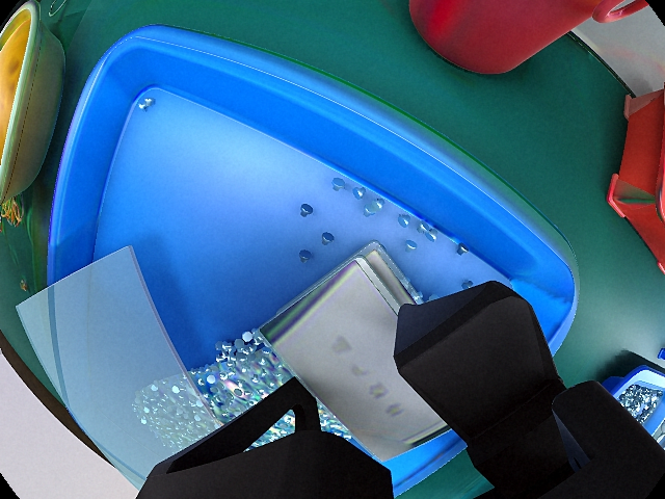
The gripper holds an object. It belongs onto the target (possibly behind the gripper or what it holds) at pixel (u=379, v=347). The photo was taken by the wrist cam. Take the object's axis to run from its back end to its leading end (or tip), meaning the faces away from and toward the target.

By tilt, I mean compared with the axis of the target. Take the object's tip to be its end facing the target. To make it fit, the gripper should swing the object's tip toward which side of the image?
Left

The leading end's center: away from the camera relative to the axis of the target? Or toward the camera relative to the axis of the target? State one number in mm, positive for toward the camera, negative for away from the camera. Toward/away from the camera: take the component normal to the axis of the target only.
-3.0

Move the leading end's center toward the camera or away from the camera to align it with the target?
toward

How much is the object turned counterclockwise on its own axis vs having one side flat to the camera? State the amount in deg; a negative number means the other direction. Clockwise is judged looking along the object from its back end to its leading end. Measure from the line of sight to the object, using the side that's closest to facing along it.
36

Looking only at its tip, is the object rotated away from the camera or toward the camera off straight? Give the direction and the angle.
Away from the camera, 7°

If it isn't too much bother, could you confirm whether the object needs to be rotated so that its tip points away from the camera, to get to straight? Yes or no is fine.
No
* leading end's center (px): (374, 379)
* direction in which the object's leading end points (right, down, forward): [0.15, -0.11, 0.98]

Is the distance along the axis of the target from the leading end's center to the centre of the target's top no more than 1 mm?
no
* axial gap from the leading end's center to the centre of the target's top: 22.3 mm
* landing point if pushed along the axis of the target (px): (372, 352)
